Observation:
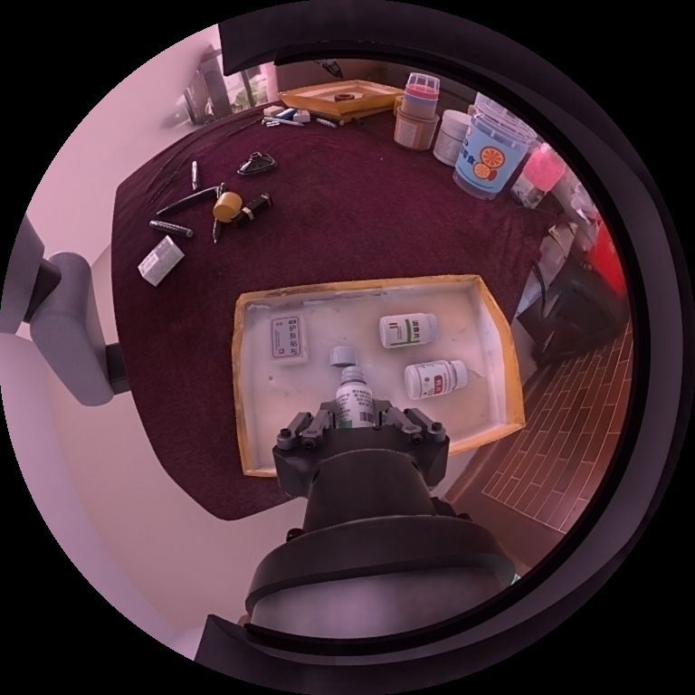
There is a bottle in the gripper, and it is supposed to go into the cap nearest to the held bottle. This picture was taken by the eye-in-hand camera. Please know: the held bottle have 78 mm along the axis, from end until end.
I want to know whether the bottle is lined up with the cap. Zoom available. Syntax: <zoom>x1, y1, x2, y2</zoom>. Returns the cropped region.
<zoom>300, 340, 400, 440</zoom>
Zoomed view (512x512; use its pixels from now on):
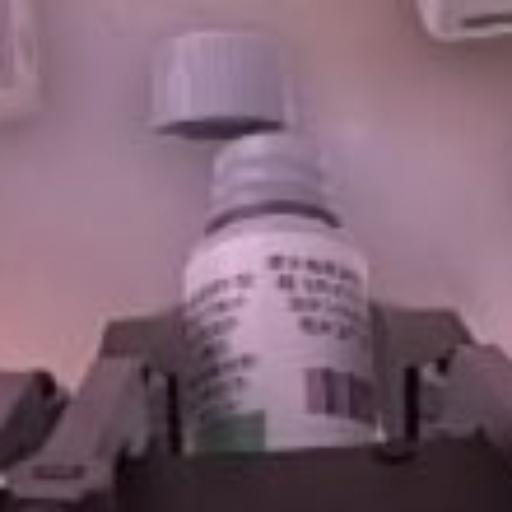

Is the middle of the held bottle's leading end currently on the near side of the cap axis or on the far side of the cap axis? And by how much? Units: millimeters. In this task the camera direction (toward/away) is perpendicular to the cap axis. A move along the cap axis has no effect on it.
Hard to tell from this view: somewhere between 20.0 mm to the near side and 3.0 mm to the far side. A closer look or another angle would help.

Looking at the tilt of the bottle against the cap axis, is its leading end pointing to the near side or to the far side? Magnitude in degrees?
23.9° to the far side

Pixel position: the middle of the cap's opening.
[221, 128]

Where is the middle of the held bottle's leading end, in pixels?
[269, 162]

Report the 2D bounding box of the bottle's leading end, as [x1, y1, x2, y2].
[214, 132, 324, 190]

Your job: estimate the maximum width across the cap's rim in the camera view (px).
127

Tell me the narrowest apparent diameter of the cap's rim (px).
21

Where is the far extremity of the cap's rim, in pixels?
[223, 138]

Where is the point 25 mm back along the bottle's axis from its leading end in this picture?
[275, 277]

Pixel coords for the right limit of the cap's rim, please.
[286, 126]

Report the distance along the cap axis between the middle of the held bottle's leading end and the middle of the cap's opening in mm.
8.1 mm

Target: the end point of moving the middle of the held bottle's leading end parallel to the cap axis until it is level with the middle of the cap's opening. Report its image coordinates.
[268, 121]

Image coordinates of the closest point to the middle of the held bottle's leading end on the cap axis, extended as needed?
[223, 168]

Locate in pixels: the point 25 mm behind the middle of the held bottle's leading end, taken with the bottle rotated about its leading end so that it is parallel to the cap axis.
[274, 291]

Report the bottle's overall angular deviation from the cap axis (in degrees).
23.9
